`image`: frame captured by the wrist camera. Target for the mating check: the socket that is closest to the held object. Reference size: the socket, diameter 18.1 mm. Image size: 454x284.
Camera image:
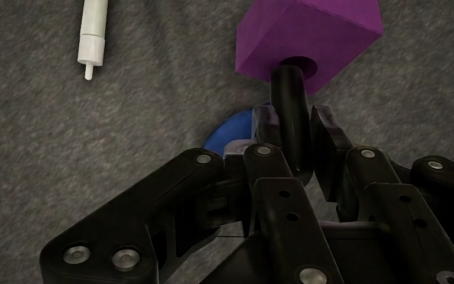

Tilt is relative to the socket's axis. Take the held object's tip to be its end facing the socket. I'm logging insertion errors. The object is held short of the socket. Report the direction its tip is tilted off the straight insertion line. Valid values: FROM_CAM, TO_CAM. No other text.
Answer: TO_CAM

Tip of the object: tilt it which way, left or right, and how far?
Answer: 2.9° to the right

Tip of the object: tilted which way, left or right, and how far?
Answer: 2.9° to the left

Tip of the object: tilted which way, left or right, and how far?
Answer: 2.9° to the left

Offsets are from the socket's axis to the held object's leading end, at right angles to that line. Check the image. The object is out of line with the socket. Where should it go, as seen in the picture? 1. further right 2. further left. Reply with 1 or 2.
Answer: 1

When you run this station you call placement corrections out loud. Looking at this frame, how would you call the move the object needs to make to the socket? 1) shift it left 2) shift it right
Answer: 2
